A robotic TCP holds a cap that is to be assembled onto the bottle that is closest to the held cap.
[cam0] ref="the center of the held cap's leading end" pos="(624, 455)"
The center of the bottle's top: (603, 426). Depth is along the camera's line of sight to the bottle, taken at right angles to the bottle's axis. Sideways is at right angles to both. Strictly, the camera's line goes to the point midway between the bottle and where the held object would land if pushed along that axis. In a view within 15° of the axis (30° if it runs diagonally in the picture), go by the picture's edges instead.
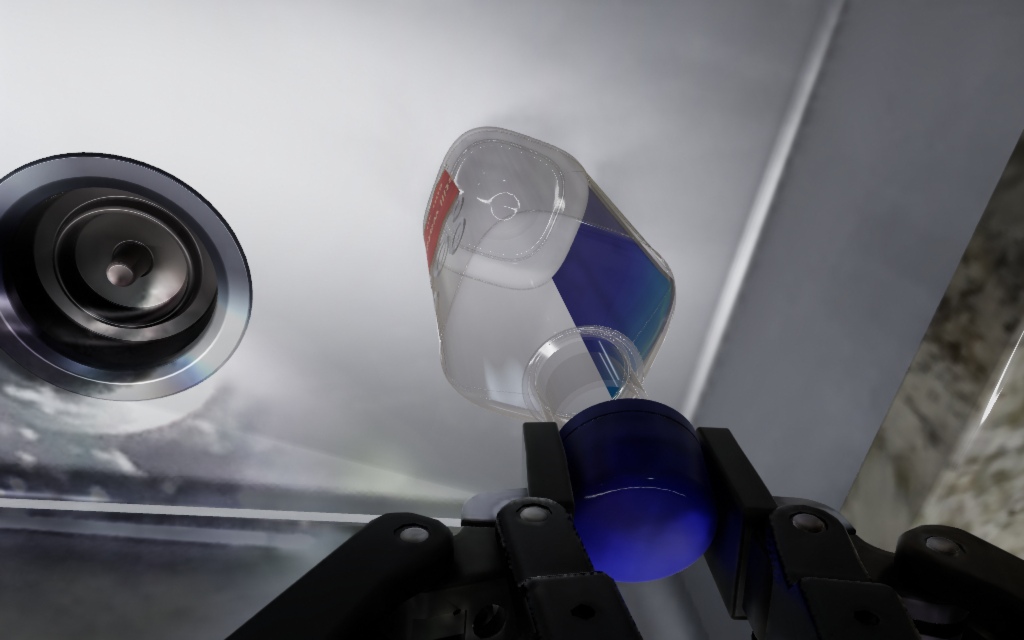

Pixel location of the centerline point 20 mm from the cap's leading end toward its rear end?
(636, 528)

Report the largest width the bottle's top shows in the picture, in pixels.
106 px

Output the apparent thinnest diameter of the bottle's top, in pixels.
86 px

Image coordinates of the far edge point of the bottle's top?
(621, 464)

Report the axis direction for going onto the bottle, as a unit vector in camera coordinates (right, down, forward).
[-0.15, -0.43, 0.89]

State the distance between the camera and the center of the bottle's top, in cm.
18.9 cm

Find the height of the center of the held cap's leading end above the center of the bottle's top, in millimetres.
20.5 mm

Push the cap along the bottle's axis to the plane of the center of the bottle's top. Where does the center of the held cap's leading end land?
(600, 403)

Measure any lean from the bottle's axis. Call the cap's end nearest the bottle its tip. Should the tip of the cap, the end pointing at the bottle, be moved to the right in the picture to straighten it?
No

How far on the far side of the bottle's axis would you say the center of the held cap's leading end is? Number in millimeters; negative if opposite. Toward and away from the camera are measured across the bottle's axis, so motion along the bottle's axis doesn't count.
-6.2

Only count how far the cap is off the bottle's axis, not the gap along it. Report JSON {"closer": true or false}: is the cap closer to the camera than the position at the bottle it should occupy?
{"closer": true}

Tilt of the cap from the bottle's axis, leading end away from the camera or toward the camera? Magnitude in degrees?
Toward, 4°

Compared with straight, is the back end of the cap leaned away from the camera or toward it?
Away from the camera
